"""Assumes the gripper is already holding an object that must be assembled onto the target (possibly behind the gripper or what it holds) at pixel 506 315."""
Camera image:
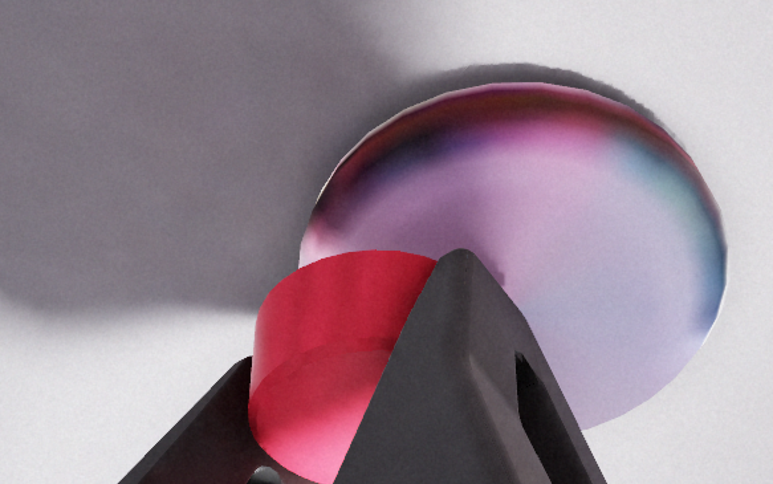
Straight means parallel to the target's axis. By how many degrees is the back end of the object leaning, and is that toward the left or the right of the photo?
6°, toward the right.
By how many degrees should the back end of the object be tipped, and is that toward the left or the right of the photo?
6°, toward the left.
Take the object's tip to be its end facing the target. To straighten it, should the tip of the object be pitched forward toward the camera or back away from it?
The tip should be pitched back away from the camera.
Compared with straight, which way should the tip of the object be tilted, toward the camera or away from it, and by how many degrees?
Away from the camera, 7°
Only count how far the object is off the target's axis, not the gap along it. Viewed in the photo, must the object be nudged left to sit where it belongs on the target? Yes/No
No
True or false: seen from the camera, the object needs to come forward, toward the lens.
True
